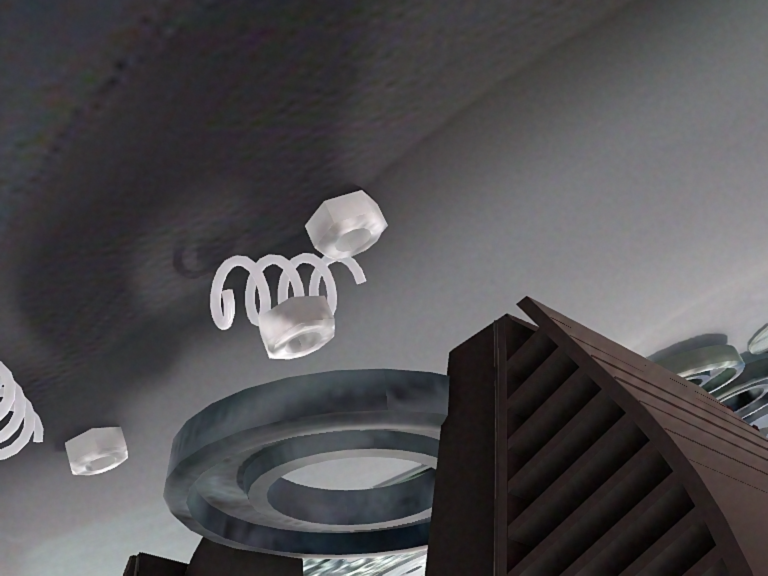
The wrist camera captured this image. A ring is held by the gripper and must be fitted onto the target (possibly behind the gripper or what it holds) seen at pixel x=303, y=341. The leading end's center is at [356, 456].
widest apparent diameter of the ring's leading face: 371 px
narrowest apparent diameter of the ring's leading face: 151 px
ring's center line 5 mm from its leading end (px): [358, 493]
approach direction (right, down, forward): [-0.38, -0.82, 0.43]
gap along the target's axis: 1.47 cm
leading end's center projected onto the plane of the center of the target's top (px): [316, 359]
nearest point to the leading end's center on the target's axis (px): [345, 443]
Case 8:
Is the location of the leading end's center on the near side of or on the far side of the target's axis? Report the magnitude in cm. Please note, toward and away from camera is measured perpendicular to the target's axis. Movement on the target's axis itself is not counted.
far side, 0.72 cm
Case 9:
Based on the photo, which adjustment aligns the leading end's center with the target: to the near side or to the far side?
near side
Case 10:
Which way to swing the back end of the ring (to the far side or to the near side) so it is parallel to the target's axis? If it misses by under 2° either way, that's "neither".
far side
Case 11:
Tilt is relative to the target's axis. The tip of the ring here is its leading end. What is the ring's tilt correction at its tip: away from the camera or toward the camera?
The tip needs 8° toward the camera.
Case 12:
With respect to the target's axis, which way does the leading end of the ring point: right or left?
right
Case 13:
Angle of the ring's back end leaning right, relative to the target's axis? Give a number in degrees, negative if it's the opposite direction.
-18
